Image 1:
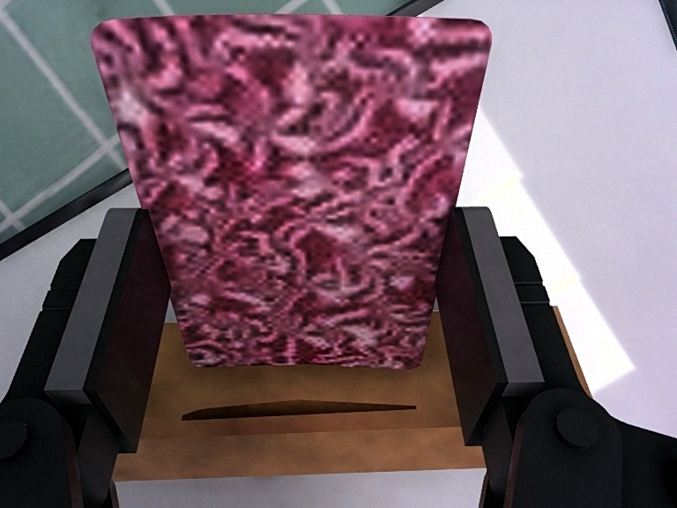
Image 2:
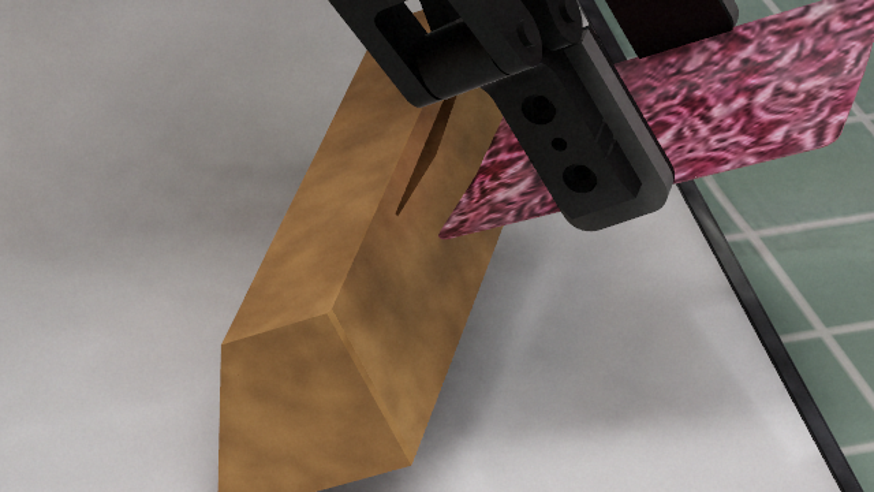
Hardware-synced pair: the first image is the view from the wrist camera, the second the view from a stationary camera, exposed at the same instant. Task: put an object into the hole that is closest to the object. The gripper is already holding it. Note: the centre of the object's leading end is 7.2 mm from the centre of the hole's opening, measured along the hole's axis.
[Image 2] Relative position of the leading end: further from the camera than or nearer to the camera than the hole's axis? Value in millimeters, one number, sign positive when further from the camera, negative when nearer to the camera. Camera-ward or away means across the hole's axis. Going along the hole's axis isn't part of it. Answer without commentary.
1
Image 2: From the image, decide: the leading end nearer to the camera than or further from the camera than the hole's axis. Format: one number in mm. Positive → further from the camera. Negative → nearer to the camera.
1
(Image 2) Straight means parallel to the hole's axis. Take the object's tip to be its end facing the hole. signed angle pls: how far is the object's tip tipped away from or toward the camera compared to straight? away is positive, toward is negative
+4°
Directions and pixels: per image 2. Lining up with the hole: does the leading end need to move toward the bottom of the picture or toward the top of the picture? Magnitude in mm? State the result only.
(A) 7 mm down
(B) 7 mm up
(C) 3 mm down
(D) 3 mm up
B
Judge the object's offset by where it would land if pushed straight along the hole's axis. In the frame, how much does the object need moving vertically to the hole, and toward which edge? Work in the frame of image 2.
7 mm, toward the top edge
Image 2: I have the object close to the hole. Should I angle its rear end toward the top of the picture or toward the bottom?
Top
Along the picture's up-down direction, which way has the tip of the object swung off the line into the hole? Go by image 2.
Upward
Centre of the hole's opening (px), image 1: (298, 407)
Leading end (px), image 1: (307, 366)
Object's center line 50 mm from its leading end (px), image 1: (301, 212)
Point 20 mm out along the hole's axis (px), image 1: (289, 361)
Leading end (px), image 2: (474, 171)
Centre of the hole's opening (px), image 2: (431, 146)
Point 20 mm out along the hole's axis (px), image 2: (518, 118)
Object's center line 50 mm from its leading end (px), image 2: (696, 111)
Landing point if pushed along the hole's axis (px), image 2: (443, 181)
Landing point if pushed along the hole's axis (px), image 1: (309, 382)
